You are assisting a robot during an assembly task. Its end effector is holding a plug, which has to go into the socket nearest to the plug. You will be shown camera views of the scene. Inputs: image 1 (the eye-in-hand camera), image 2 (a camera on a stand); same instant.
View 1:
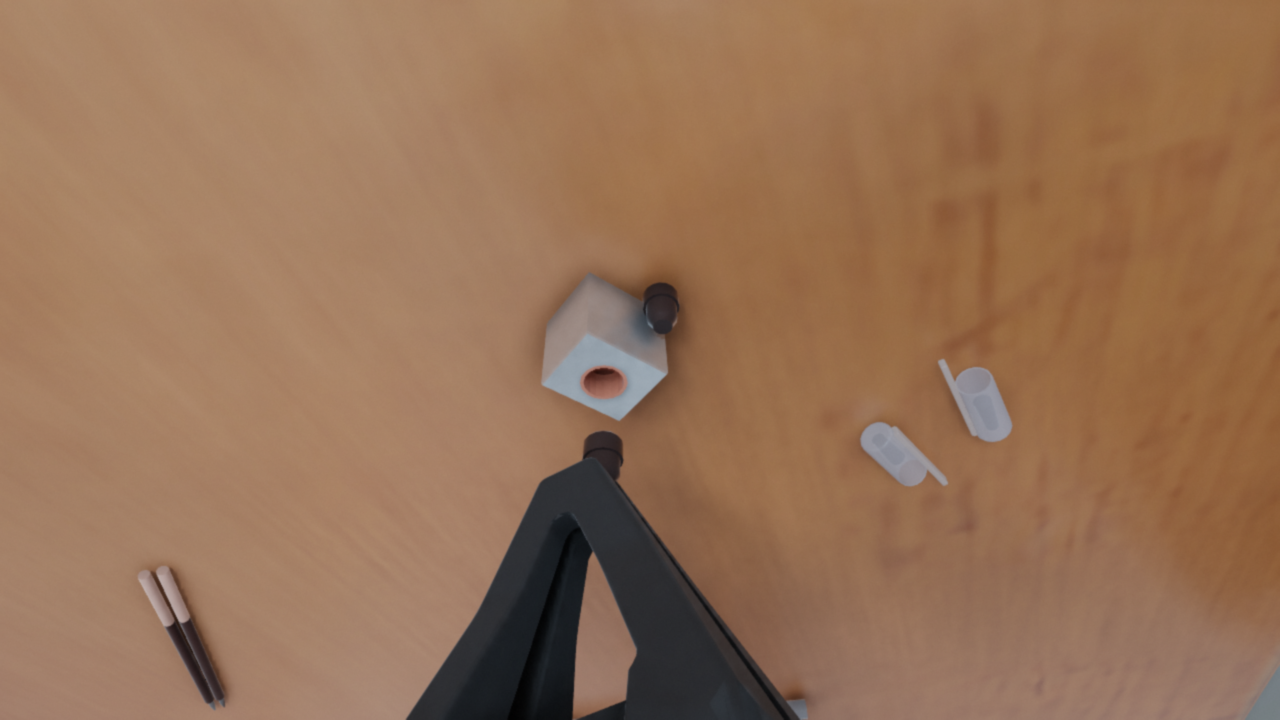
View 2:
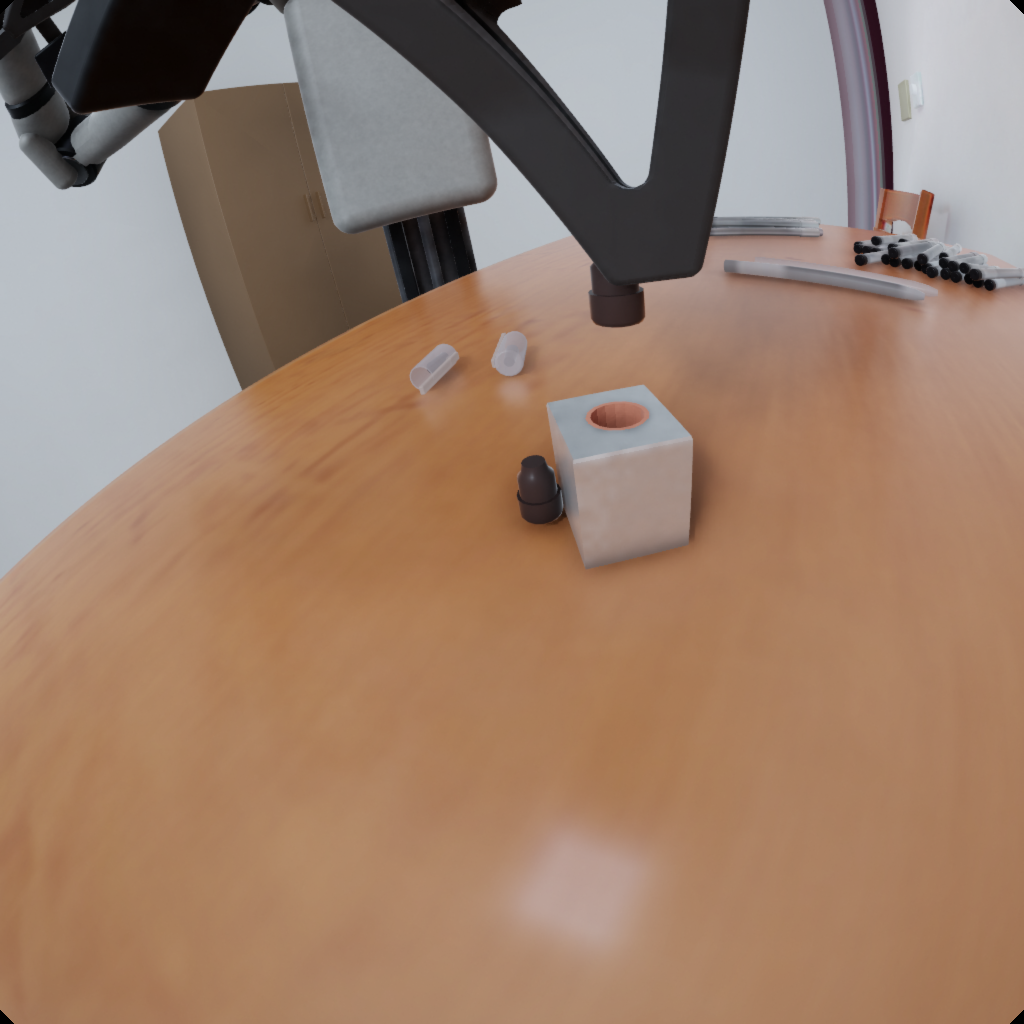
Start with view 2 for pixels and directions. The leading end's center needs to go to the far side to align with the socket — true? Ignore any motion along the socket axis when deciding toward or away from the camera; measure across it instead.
No
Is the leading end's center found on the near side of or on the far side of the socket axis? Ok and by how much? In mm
1.9 mm to the far side
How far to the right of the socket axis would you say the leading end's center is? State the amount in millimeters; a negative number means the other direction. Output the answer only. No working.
1.7
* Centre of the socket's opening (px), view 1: (603, 382)
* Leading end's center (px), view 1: (603, 441)
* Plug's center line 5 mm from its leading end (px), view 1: (602, 458)
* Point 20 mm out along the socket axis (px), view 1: (603, 445)
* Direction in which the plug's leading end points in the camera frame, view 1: [-0.02, -0.69, 0.73]
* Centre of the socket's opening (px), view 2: (617, 415)
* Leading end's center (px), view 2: (618, 322)
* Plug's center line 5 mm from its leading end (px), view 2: (616, 293)
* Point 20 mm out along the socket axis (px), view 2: (606, 306)
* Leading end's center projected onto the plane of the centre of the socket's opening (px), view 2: (626, 409)
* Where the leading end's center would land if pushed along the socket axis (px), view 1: (603, 390)
